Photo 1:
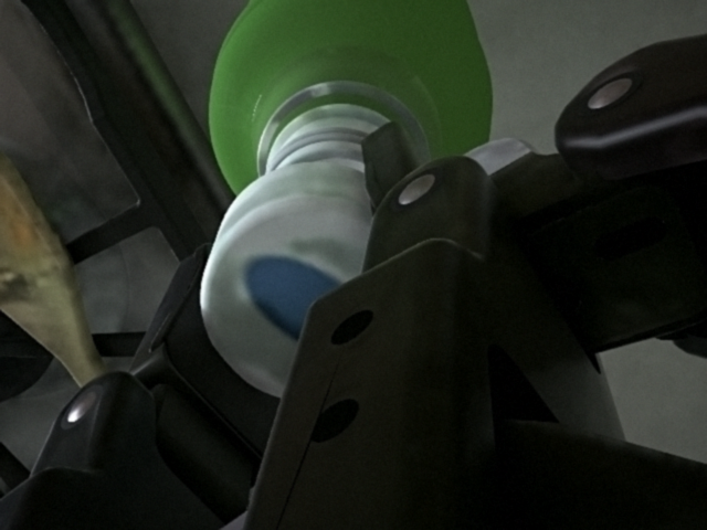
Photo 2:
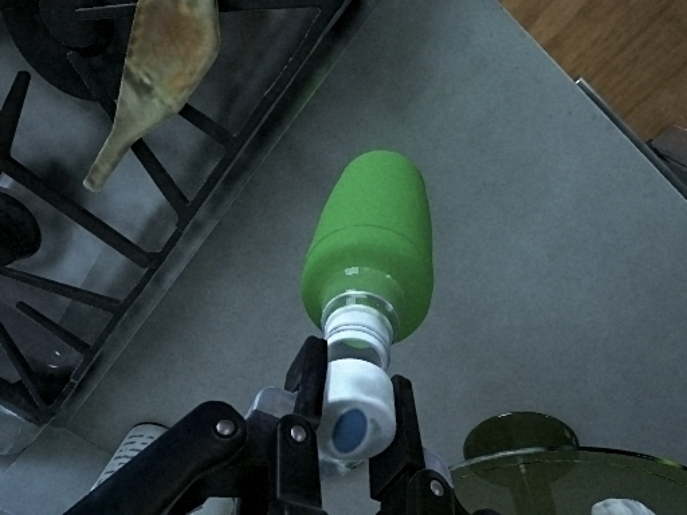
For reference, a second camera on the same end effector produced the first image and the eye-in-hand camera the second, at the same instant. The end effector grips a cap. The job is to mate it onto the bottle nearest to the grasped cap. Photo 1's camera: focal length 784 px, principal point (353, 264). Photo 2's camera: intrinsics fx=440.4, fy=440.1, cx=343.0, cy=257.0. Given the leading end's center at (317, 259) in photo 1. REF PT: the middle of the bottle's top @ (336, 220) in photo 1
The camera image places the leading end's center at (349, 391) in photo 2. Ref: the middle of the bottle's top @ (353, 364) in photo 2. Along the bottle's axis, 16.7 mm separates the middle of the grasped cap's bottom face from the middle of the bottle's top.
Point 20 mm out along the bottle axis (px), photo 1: (329, 278)
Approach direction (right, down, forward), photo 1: [0.03, -0.47, 0.88]
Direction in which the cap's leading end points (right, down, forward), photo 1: [-0.01, -0.39, 0.92]
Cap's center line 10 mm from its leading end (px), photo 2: (349, 414)
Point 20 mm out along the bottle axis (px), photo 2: (347, 403)
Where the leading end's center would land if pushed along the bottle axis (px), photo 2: (354, 359)
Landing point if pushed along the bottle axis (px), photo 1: (324, 213)
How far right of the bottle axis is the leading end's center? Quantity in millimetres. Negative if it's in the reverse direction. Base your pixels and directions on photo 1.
-2
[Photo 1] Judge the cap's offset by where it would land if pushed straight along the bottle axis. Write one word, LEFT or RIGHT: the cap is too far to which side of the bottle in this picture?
LEFT
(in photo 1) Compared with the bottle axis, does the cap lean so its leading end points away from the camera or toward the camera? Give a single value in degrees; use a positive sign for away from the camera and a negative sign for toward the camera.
6
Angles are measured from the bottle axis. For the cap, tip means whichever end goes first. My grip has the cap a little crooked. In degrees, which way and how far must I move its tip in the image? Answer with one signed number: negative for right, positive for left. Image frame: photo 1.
-2°
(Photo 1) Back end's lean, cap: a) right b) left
a
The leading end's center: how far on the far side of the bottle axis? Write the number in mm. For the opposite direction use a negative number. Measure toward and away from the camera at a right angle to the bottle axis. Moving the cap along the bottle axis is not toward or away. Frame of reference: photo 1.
-1
